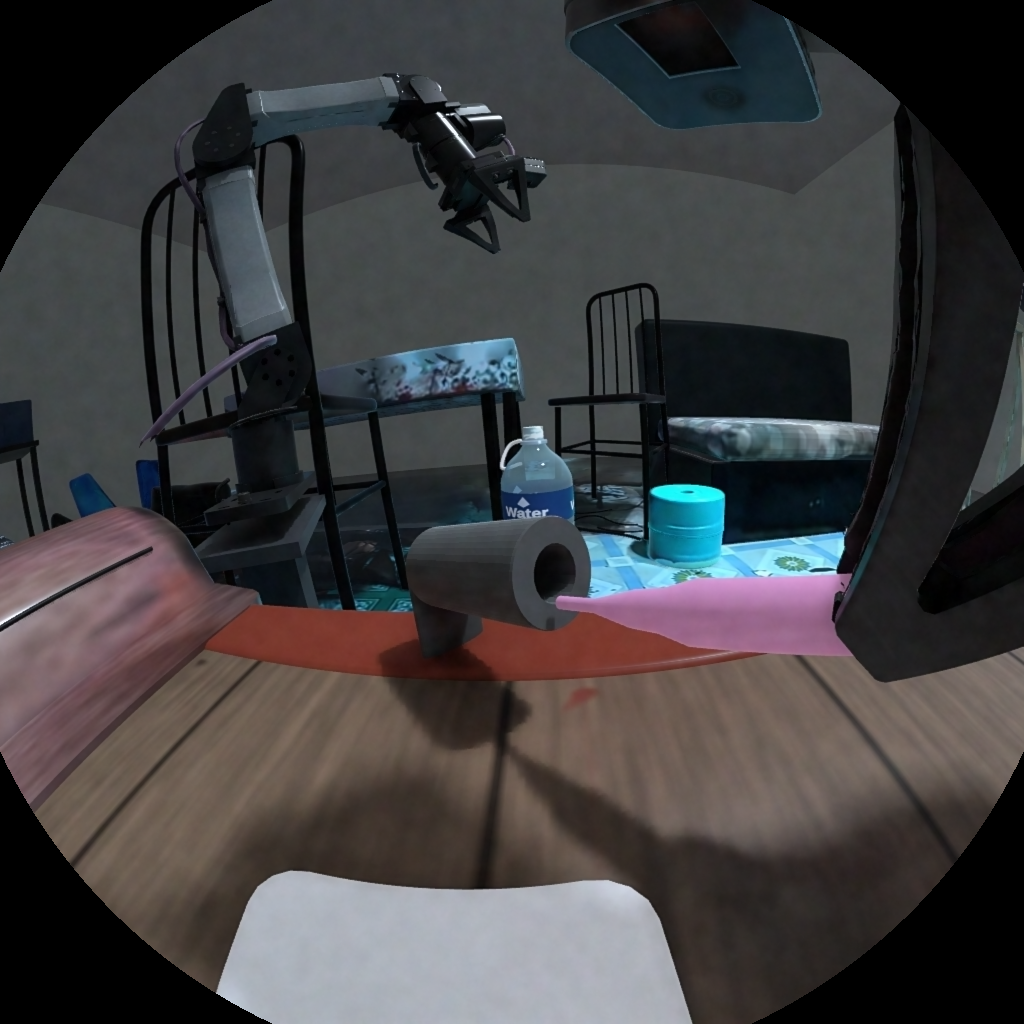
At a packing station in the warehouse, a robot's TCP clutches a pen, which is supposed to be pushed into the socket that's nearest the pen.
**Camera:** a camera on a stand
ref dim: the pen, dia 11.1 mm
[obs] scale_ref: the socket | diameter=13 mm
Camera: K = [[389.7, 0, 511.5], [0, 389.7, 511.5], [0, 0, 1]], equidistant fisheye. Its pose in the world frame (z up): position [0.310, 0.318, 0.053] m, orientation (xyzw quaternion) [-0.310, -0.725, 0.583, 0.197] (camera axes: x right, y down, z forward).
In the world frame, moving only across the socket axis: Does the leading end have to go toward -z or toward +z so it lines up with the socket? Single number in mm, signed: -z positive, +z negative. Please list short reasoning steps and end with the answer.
Move toward the bottom of the picture ≈ -6.0 mm, along [0.40, 0.19, -0.89]
Move further from the camera ≈ 0.4 mm, along [-0.92, 0.09, -0.39]
z: -6.0 × -0.89 + 0.4 × -0.39 = 5.2 mm
=> -5.2

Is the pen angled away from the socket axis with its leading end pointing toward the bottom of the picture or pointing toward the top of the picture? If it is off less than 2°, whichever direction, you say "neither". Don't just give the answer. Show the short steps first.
Leading end at (560,602)
50 mm back along its center line: (818,614)
If it were straight, that would be at (818,618)
The difference has a component of 4.4 px toward the top of the picture
At about 7.18 px/mm, that's 4.4 / 7.18 = 0.6 mm
Its rear end leans asin(0.6 / 50) = 1° that way, so its leading end points toward the bottom of the picture
=> neither

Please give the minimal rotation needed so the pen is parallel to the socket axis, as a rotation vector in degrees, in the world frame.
[-1, 0, 0]

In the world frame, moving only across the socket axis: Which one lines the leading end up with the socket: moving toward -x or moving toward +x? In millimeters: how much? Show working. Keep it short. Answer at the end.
Move toward the bottom of the picture ≈ -6.0 mm, along [0.40, 0.19, -0.89]
Move further from the camera ≈ 0.4 mm, along [-0.92, 0.09, -0.39]
x: -6.0 × 0.4 + 0.4 × -0.92 = -2.8 mm
=> -x, 2.8 mm

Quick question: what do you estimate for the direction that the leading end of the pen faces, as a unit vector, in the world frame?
[0.00, -0.97, -0.23]

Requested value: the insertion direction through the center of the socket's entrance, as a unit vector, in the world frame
[0.00, -0.98, -0.21]

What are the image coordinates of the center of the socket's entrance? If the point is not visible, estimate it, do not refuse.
(555,573)

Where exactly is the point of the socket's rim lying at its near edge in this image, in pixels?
(533,570)

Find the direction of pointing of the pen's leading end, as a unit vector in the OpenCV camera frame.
[-0.64, 0.09, 0.76]

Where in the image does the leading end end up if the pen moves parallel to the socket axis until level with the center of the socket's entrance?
(552,601)
